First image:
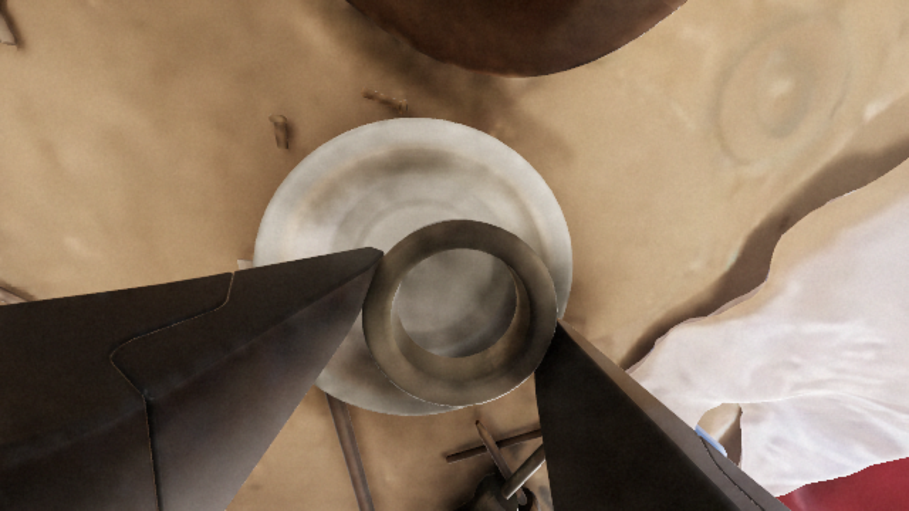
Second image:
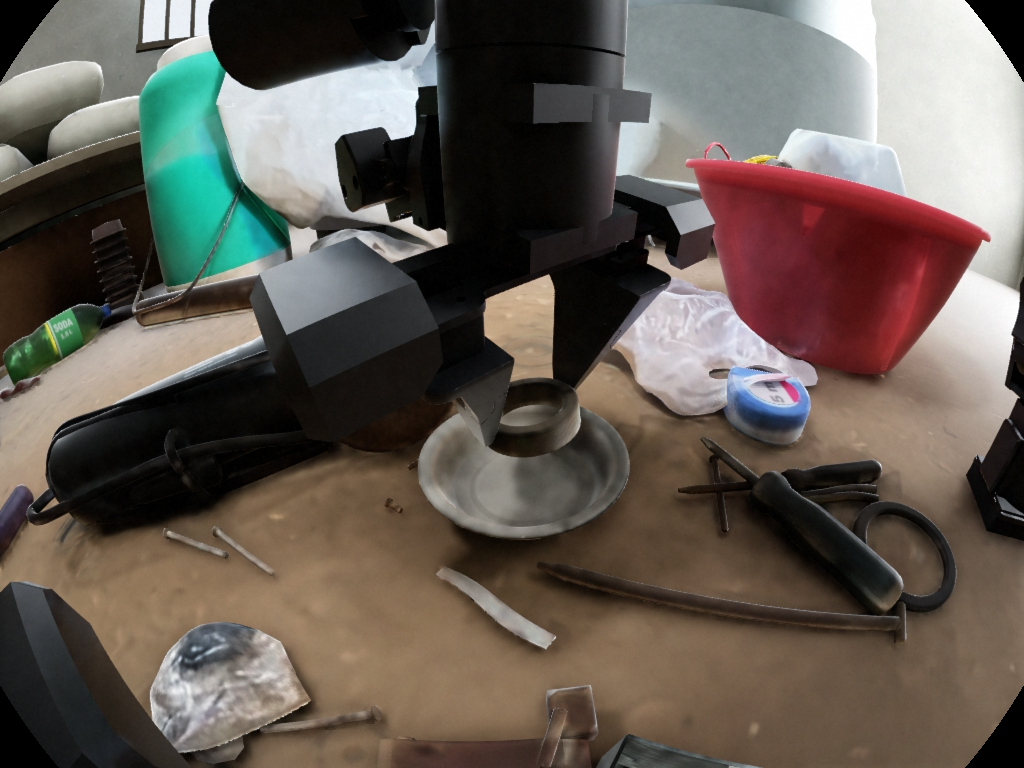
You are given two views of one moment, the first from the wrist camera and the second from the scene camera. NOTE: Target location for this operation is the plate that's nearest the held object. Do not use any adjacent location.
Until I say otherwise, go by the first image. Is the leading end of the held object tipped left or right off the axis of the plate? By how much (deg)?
Right, 2.3°

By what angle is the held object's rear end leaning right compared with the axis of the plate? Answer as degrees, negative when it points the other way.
-2.3

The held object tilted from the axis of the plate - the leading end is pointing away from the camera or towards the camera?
Away

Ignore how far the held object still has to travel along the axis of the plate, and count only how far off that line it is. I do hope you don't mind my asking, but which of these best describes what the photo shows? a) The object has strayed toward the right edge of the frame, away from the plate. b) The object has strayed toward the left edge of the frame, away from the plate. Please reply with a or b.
a
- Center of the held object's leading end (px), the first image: (457, 301)
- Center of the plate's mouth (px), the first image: (425, 290)
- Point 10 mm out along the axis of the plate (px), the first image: (425, 303)
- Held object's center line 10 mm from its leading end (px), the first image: (460, 314)
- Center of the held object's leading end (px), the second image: (530, 425)
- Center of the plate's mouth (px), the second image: (523, 453)
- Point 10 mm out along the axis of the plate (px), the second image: (522, 437)
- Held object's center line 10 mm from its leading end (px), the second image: (527, 409)
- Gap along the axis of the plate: 10 mm
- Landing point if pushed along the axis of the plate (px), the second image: (531, 442)
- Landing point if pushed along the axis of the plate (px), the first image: (453, 288)

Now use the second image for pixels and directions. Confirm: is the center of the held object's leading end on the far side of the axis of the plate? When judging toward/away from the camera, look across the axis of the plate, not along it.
Yes

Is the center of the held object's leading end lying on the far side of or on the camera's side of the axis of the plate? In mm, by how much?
Far side, 9 mm
